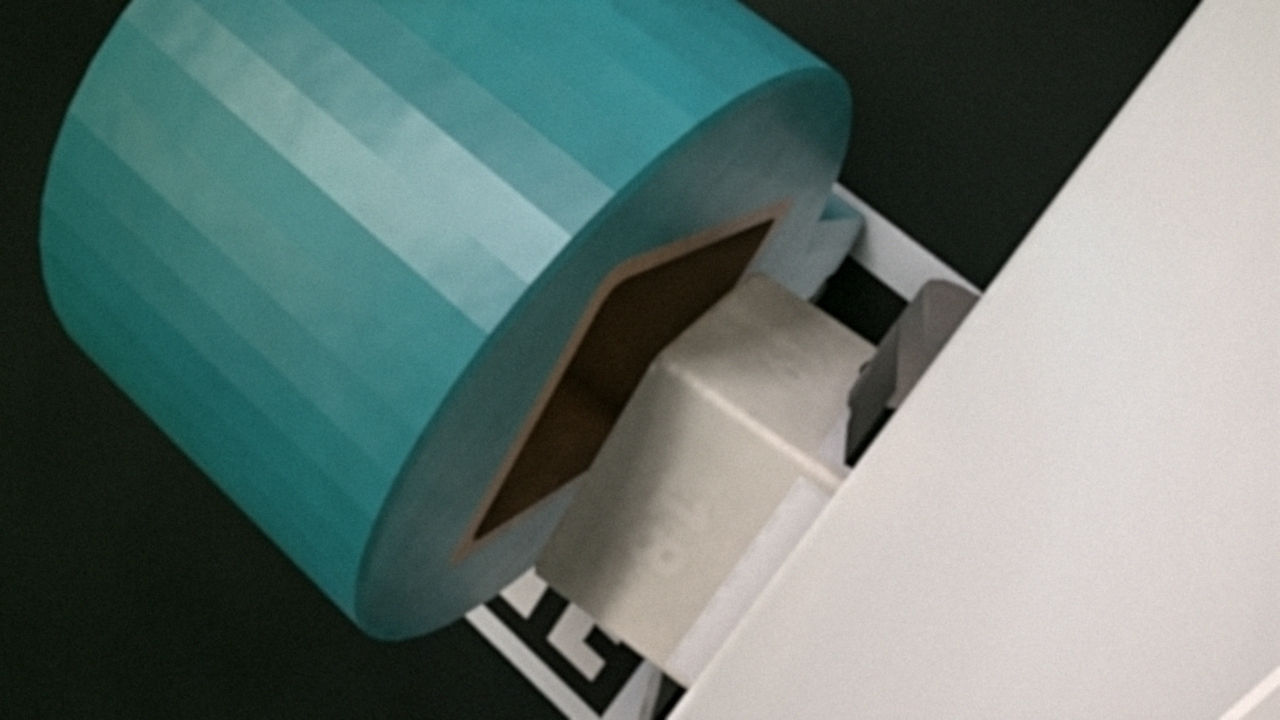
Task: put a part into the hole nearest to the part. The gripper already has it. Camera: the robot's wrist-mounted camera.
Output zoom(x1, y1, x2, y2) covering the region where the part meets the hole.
zoom(410, 120, 980, 690)
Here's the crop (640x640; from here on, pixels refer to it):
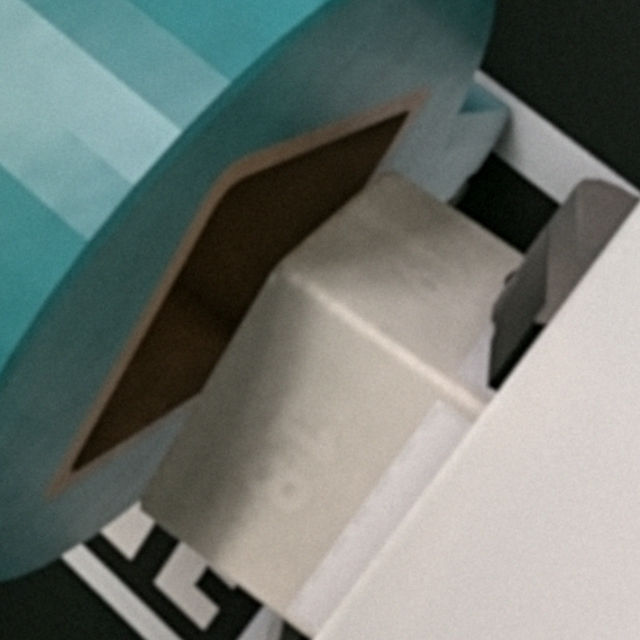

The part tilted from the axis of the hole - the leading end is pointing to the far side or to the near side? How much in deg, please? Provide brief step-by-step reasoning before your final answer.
Leading end at x=266, y=328
10 mm back along its center line: x=351, y=389
If it were straight, that would be at x=345, y=396
The difference has a component of 1.7 px to the far side
At about 1.58 px/mm, that's 1.7 / 1.58 = 1.1 mm
Its back end leans asin(1.1 / 10) = 6° that way, so its leading end points to the near side
Answer: near side, 6°

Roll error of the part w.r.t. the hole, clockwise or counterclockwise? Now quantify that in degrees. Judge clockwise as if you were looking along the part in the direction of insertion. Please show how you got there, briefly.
Across its leading end, its midline runs from x=201, y=436 to x=339, y=207
Matched to the hole, that would run from x=202, y=434 to x=338, y=208
So it's rolled about 1° clockwise
Answer: clockwise, 1°

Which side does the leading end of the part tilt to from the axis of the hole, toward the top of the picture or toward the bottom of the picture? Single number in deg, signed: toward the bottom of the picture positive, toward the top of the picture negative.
5

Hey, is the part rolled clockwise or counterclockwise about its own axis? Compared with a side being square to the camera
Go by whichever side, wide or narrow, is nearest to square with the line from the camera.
counterclockwise

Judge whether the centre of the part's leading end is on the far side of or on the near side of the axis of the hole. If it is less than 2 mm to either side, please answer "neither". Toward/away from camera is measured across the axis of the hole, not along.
far side

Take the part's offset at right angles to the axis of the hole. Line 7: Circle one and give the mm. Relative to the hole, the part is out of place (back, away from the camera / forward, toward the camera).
Back, away from the camera, 2.8 mm

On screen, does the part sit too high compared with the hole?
No

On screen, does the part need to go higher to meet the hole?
Yes

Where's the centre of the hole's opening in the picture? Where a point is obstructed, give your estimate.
x=246, y=285

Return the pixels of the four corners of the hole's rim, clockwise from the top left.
x=226, y=183, x=415, y=105, x=260, y=355, x=63, y=480

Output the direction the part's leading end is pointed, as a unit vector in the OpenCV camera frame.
[-0.81, -0.57, 0.15]

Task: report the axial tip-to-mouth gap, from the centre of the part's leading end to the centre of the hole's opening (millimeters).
3.5 mm

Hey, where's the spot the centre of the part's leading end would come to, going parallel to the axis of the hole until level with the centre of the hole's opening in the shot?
x=239, y=305
